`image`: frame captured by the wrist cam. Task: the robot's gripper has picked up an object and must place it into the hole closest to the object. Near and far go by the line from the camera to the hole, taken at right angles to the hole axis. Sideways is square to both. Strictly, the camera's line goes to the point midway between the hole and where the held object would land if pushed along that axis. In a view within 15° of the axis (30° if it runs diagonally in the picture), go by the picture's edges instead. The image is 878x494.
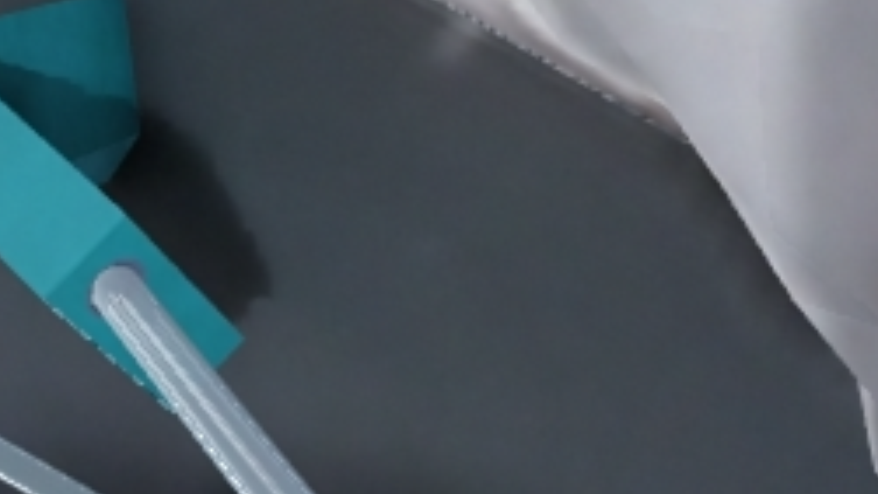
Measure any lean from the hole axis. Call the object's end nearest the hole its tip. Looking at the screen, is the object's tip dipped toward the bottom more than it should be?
No
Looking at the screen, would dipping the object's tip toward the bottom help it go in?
Yes
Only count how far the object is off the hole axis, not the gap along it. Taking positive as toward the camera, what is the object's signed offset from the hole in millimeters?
+3.3 mm
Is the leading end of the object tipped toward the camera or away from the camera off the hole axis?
away
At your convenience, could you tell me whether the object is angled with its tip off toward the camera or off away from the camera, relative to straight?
Away
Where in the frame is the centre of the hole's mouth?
(116, 288)
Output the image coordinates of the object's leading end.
(107, 278)
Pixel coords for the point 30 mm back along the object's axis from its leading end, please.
(218, 419)
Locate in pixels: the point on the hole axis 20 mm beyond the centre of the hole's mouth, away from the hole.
(203, 371)
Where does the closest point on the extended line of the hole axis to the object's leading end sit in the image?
(119, 290)
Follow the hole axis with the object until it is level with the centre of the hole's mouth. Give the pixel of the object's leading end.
(105, 276)
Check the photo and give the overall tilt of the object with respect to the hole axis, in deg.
7 deg
